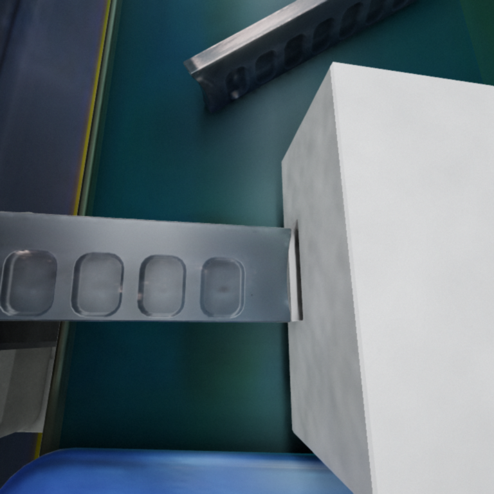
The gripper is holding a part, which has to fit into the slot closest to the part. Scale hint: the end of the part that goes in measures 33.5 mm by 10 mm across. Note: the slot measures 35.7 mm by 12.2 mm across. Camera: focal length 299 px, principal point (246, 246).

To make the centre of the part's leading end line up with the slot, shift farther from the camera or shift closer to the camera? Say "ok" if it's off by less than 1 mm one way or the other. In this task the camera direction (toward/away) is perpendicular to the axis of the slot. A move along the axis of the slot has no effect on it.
closer
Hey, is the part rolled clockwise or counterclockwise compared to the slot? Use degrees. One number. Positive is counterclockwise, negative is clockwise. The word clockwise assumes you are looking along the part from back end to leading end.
-8
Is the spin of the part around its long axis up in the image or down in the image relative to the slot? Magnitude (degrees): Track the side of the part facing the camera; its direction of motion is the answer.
8° down
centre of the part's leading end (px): (287, 274)
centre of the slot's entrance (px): (294, 270)
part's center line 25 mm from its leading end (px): (219, 272)
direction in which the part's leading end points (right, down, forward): [0.99, 0.04, 0.16]
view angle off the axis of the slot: 72°
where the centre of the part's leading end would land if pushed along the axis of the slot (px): (292, 274)
